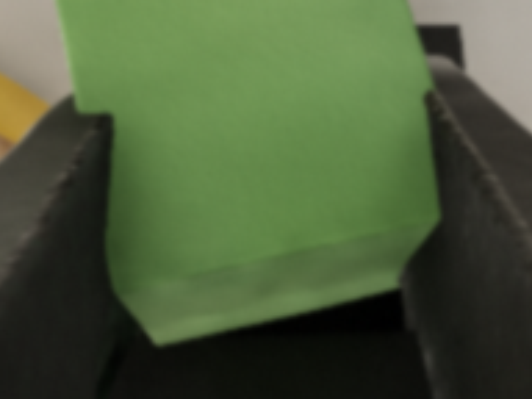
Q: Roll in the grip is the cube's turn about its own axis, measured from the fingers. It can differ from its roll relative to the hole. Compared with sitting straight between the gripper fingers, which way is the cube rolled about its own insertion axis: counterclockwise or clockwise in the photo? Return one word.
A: counterclockwise
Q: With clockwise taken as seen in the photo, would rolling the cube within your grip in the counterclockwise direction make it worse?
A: Yes
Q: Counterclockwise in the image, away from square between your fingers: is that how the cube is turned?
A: Yes
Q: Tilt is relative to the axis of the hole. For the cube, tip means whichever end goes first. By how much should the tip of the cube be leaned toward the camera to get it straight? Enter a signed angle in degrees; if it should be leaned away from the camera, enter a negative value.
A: 6°
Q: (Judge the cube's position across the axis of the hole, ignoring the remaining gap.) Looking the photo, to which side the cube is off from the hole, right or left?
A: Left
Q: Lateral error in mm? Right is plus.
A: -1.8 mm
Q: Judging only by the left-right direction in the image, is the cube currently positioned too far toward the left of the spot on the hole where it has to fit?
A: Yes
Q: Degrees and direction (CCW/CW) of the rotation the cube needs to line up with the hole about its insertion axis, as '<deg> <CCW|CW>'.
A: 13 CW
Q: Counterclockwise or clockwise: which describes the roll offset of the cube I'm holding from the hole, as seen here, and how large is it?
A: Counterclockwise, 13°.
